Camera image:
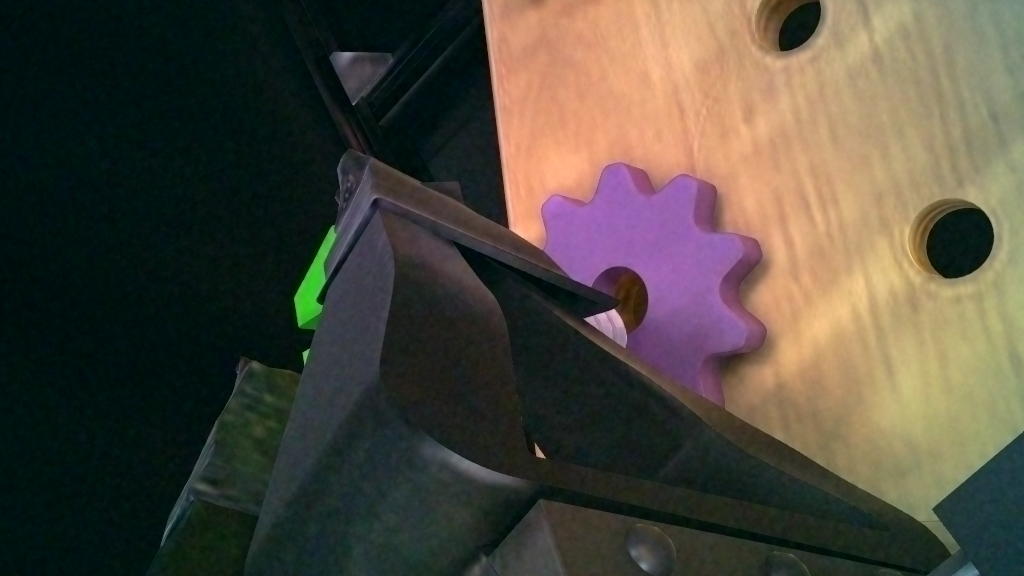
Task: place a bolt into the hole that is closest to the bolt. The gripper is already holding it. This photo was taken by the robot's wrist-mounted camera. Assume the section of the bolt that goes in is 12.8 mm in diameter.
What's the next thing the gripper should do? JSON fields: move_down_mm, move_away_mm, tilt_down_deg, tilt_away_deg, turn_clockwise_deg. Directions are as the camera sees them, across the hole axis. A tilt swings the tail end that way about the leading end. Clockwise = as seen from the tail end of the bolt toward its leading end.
{"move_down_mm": -6.5, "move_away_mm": 1.6, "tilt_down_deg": 1, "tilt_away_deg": -6, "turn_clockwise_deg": 0}
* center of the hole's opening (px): (617, 301)
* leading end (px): (607, 334)
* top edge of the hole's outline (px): (619, 266)
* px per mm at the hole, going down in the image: 5.2
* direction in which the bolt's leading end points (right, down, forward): [0.69, 0.08, 0.72]
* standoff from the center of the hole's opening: 5 mm
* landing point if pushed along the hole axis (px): (622, 335)
